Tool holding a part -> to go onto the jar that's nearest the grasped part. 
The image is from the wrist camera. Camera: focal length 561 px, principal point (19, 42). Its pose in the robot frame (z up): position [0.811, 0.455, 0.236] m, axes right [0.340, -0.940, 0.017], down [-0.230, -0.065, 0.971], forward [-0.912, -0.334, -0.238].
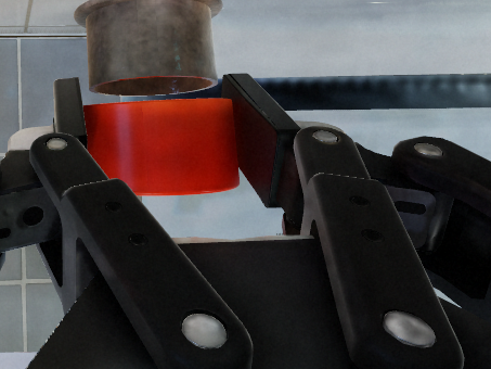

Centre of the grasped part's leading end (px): (153, 103)
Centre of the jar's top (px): (151, 87)
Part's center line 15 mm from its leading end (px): (157, 156)
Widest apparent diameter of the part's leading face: 153 px
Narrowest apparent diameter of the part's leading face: 5 px
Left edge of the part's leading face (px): (79, 106)
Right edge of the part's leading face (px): (231, 99)
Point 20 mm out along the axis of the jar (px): (157, 155)
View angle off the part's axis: 88.1°
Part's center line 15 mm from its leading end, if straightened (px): (157, 156)
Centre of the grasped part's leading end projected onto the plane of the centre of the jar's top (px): (151, 84)

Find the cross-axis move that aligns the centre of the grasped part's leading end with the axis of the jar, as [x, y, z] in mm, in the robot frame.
[-4.9, -3.2, 0.0]

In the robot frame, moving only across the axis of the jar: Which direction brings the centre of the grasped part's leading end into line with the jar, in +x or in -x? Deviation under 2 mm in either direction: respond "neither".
-x

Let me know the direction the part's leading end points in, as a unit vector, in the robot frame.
[0.08, 0.05, -1.00]

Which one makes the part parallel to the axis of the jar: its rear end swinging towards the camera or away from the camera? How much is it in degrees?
5.3° towards

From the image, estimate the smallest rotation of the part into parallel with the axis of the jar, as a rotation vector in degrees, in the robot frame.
[-3, 4, 0]

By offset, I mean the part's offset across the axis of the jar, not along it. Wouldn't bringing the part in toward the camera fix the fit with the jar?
No

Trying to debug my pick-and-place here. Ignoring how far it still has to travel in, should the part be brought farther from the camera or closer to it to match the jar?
Farther
